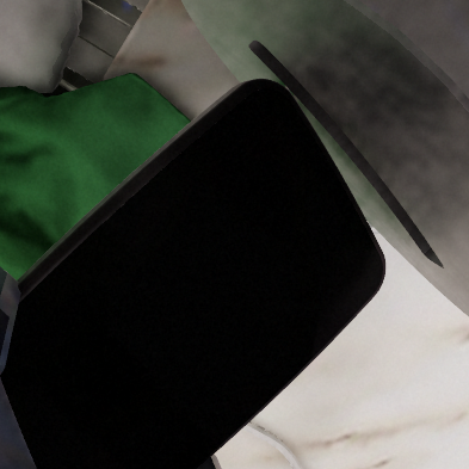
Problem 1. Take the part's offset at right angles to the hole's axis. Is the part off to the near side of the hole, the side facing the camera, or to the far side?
far
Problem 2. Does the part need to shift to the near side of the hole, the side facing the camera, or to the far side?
near
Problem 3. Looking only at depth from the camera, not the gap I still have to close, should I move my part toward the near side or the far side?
Toward the near side.
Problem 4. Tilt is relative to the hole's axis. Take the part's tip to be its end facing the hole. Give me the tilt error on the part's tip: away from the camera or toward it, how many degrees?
Away from the camera, 17°
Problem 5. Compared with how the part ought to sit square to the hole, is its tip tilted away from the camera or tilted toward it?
Away from the camera
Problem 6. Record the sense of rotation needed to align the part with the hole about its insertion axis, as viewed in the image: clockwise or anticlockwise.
anticlockwise
